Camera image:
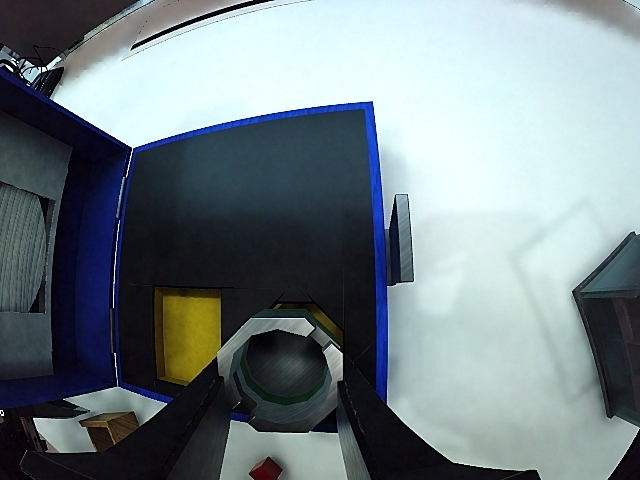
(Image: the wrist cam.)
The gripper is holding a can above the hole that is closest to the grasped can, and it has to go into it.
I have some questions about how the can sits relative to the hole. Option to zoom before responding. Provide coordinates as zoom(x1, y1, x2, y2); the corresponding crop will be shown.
zoom(210, 280, 370, 440)
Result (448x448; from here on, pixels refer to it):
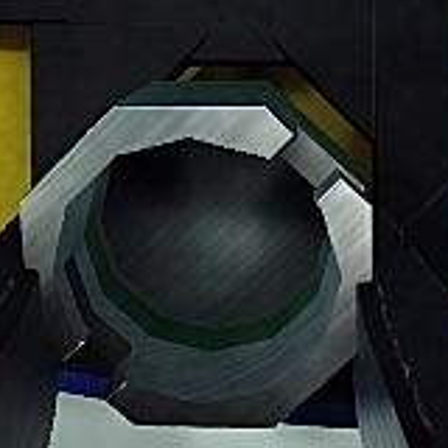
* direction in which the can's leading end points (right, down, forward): [-0.03, 0.14, 0.99]
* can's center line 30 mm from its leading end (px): [194, 278]
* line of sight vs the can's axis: 16 deg
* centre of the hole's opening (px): [237, 196]
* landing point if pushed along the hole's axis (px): [236, 199]
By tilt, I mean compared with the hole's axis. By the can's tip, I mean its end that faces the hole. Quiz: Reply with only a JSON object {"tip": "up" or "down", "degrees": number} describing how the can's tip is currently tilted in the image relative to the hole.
{"tip": "up", "degrees": 3}
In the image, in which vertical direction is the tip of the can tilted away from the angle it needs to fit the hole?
Up
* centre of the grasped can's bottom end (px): [214, 213]
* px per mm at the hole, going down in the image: 5.8
